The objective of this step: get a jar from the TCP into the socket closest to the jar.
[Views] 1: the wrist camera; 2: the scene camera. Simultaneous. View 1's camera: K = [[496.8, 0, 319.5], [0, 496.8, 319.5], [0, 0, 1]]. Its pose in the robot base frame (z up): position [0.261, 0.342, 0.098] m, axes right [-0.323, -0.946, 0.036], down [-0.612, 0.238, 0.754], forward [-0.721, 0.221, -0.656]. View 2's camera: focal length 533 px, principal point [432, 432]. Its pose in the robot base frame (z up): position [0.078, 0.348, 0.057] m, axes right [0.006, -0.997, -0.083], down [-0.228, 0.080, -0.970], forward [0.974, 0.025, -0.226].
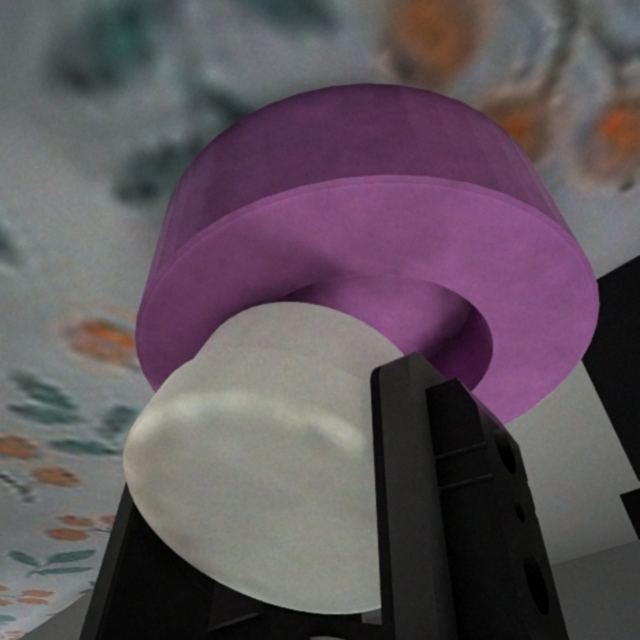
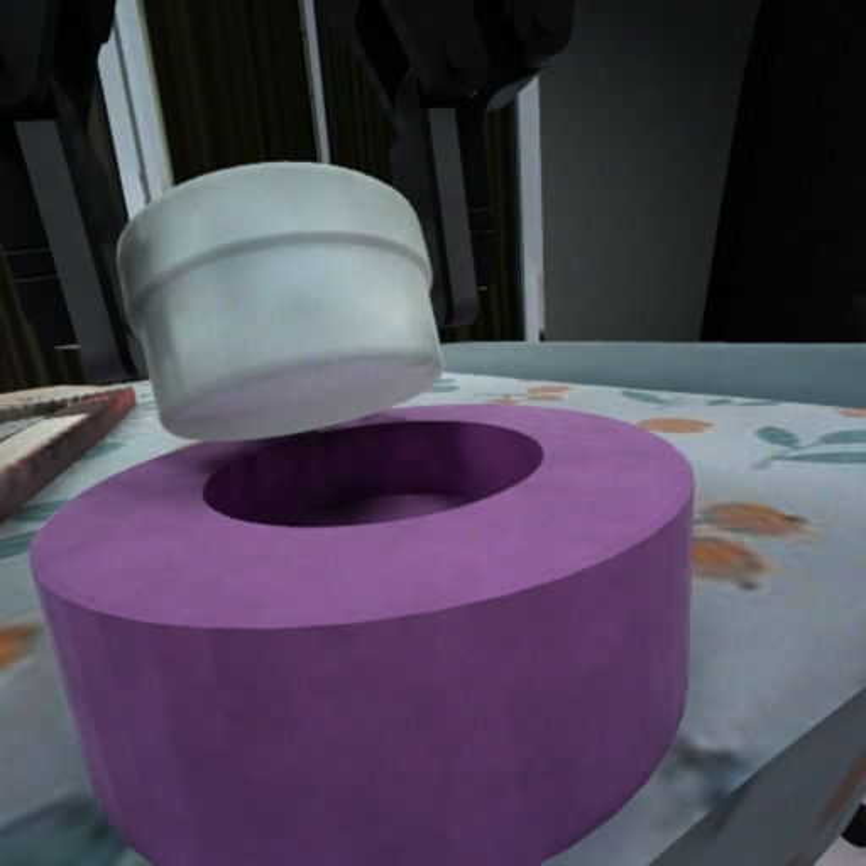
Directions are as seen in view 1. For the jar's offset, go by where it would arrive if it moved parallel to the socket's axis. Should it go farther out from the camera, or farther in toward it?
Farther out from the camera, 1.8 mm.

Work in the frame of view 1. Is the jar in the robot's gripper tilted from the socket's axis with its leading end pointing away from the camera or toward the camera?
away

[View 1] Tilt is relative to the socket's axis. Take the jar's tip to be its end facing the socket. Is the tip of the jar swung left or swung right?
It's swung right.
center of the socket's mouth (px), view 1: [364, 369]
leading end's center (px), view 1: [312, 403]
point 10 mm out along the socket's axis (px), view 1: [368, 407]
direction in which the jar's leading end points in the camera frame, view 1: [0.24, -0.55, 0.80]
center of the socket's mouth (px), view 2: [377, 457]
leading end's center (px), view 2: [314, 407]
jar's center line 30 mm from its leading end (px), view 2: [278, 254]
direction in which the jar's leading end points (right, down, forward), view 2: [0.25, 0.96, -0.10]
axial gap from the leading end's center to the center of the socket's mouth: 9.1 mm
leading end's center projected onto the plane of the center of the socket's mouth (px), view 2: [321, 455]
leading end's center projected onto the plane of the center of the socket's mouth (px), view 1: [311, 368]
